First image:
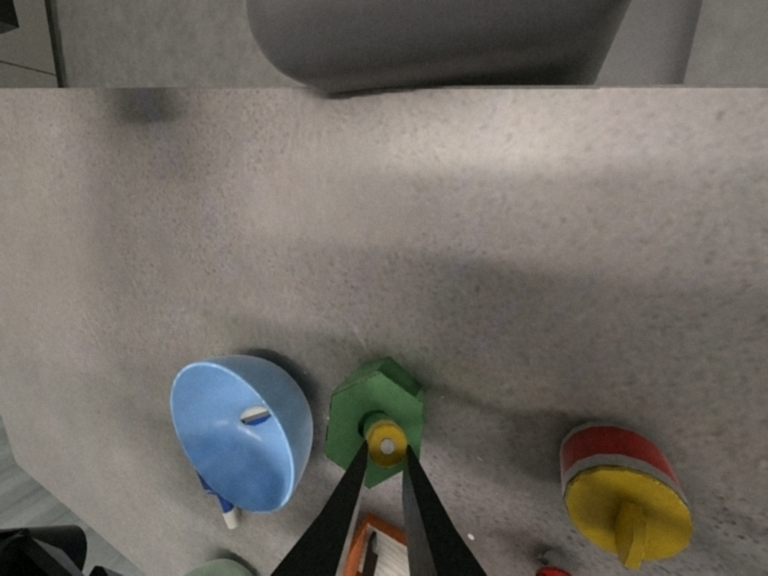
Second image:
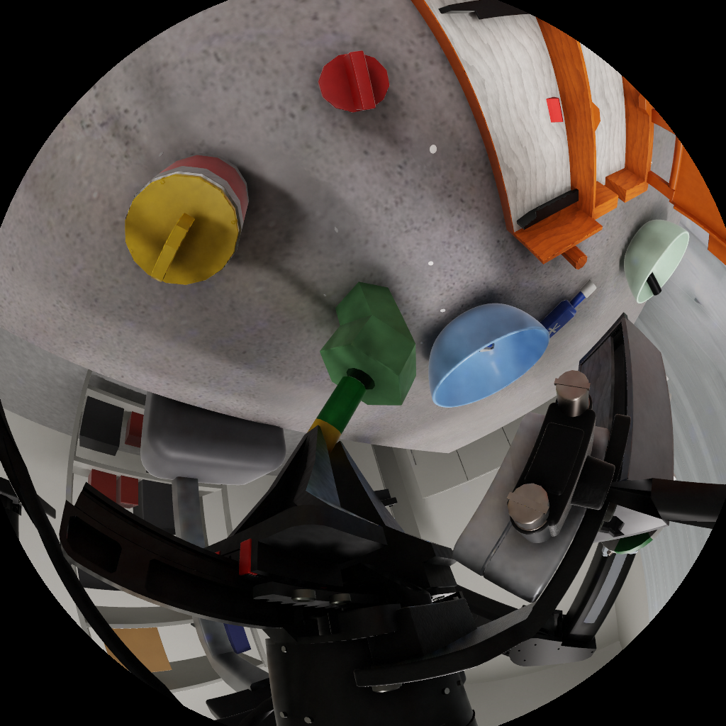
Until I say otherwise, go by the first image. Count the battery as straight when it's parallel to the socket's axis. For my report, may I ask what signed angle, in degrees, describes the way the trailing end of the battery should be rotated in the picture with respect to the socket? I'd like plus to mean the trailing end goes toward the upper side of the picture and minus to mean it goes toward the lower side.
-2°

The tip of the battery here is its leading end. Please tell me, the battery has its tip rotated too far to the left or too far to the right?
Too far to the right.

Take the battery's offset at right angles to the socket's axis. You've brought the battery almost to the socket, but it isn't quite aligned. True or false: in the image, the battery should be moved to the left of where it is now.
True

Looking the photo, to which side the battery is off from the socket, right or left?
Right
